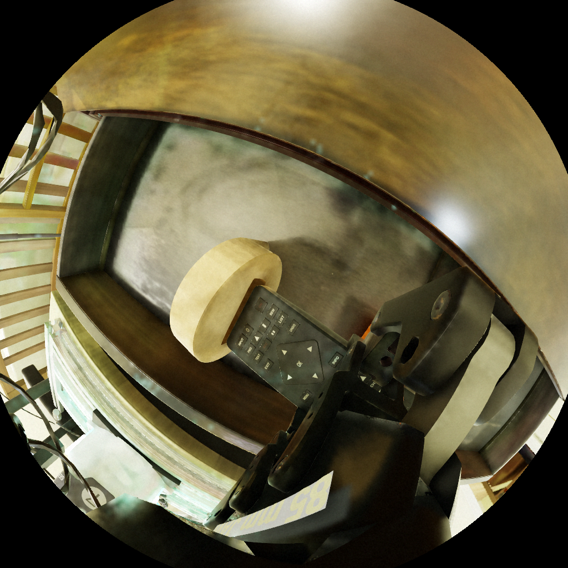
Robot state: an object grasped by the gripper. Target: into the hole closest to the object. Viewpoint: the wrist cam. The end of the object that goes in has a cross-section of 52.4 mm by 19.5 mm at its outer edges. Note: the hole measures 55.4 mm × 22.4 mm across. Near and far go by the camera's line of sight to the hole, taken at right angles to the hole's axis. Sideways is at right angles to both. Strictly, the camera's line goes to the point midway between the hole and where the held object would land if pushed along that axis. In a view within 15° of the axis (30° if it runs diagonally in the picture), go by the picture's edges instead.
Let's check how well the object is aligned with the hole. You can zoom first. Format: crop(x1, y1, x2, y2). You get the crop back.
crop(170, 210, 360, 400)
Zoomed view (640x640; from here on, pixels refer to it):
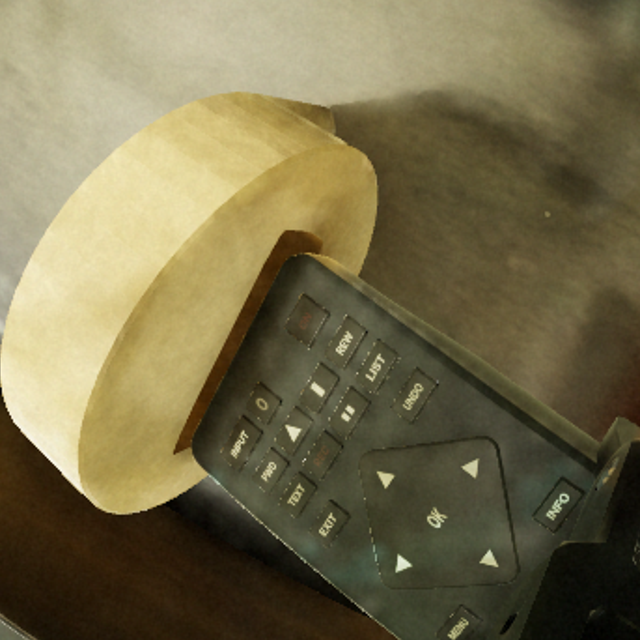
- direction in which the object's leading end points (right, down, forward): [-0.77, -0.53, 0.37]
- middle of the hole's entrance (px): [248, 344]
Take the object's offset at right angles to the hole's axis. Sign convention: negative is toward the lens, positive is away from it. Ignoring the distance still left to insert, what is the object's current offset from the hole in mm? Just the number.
2.6
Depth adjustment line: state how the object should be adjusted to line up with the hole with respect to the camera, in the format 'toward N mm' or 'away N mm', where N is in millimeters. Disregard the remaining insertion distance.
toward 2.6 mm
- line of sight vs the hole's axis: 69°
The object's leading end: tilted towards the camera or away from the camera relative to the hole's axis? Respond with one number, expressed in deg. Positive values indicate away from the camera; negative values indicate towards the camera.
5
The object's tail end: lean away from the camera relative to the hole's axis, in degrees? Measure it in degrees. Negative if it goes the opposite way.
-5
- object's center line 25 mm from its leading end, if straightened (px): [350, 418]
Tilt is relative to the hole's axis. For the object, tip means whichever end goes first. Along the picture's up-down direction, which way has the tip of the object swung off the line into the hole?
Upward
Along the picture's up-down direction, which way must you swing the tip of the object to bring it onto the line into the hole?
Downward
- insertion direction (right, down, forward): [-0.81, -0.52, 0.28]
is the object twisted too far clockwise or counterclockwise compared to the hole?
clockwise
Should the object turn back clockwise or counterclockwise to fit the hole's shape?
counterclockwise
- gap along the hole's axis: 1.2 mm
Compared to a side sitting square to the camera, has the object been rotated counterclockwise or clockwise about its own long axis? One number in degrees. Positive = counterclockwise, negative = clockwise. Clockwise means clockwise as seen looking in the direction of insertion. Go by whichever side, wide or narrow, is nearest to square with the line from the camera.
25
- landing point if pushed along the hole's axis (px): [252, 346]
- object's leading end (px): [256, 349]
